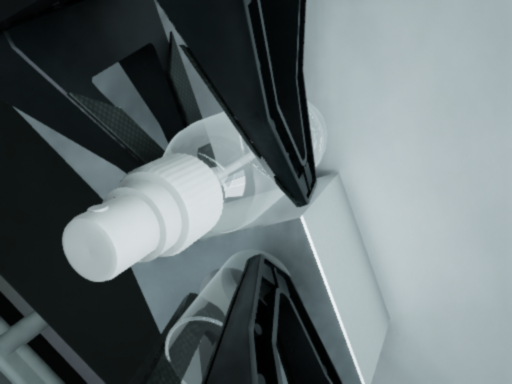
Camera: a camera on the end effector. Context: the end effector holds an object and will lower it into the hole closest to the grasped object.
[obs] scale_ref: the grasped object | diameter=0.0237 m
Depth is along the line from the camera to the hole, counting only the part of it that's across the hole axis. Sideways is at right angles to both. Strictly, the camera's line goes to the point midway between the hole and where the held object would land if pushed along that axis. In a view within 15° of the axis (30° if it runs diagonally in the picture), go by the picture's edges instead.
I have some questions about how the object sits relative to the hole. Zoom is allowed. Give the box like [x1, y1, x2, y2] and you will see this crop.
[90, 94, 380, 384]
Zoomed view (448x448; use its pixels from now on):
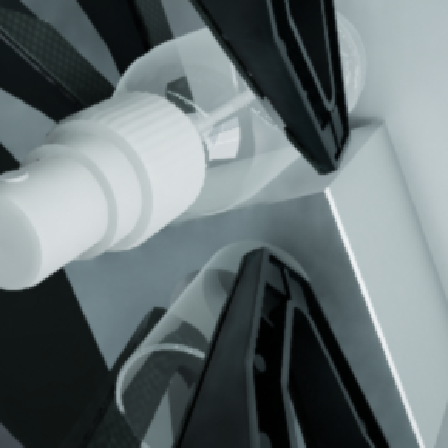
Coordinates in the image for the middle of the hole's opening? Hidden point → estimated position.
(223, 324)
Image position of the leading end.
(257, 294)
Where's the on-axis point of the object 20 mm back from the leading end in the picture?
(224, 344)
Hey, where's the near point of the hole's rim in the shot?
(255, 285)
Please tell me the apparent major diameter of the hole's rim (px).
124
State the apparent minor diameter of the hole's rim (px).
95
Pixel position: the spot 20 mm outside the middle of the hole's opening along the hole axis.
(181, 375)
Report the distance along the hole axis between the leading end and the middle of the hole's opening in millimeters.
5 mm
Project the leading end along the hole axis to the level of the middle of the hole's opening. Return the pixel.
(266, 282)
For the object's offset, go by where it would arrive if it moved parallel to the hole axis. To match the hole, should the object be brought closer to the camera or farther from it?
Farther
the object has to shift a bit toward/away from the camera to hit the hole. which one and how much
away, 16 mm
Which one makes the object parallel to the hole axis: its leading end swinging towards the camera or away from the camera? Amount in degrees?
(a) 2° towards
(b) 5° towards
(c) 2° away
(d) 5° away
b
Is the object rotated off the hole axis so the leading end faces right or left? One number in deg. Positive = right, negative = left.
-3
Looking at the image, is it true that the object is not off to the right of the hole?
No
